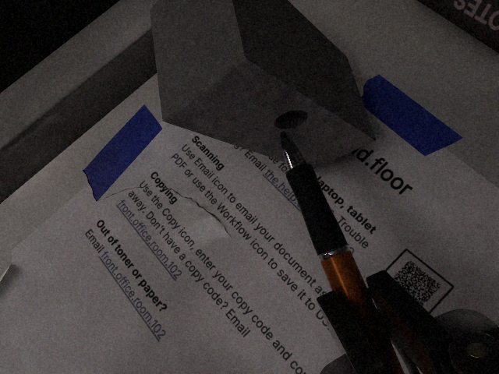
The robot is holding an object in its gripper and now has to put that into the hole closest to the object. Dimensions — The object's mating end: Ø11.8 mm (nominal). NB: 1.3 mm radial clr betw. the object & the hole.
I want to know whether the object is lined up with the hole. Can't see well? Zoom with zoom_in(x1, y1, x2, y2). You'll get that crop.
zoom_in(190, 50, 370, 230)
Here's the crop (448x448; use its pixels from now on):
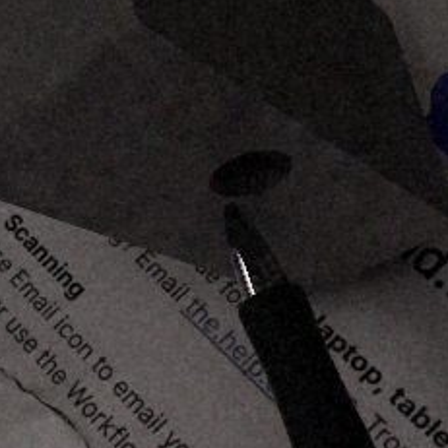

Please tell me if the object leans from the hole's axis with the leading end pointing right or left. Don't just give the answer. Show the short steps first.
Leading end at [229, 206]
30 mm back along its center line: [296, 362]
If it were straight, that would be at [270, 368]
The difference has a component of 26.8 px right
At about 6.27 px/mm, that's 26.8 / 6.27 = 4.3 mm
Its tail end leans asin(4.3 / 30) = 8° that way, so its leading end points left
Final answer: left

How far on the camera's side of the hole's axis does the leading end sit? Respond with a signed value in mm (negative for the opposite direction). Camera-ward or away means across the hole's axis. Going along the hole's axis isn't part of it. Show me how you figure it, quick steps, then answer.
Leading end at [229, 206], hole at [250, 174]
Gap along the axis ≈ 2.3 mm
Pushed straight in, it lands at [227, 194]
Its miss has a component of 12.8 px farther from the camera
Scale that way ≈ 2.81 px/mm
Offset = 12.8 / 2.81 = 4.6 mm
Final answer: -4.6

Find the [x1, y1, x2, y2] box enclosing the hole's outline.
[209, 150, 292, 197]

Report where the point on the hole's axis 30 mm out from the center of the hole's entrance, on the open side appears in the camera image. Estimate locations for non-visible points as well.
[294, 340]

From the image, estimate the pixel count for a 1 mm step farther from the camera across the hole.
2.9

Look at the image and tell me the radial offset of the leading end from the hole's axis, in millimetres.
6.6 mm
